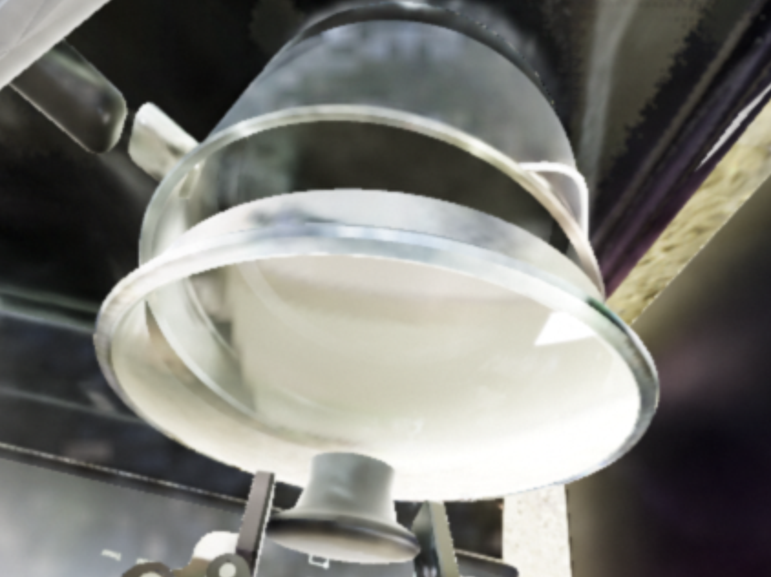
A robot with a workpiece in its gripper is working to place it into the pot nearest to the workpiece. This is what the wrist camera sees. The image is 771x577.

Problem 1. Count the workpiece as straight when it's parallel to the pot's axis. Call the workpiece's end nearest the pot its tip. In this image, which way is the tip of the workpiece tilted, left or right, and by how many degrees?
Left, 5 degrees
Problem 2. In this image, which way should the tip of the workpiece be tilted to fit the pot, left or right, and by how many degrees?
Right, 5 degrees
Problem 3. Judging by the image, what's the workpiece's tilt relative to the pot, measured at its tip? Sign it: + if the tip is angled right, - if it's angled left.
-5°
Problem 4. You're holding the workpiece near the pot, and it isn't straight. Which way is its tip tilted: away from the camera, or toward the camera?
toward
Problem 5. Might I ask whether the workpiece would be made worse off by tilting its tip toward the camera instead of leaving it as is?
Yes
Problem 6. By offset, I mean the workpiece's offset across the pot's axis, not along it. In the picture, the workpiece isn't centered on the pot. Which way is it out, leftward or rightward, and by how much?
Rightward, 9.0 mm
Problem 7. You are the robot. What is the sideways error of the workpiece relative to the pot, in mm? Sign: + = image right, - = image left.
+9.0 mm
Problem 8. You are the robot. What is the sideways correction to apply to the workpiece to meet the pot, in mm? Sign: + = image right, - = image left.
-9.0 mm
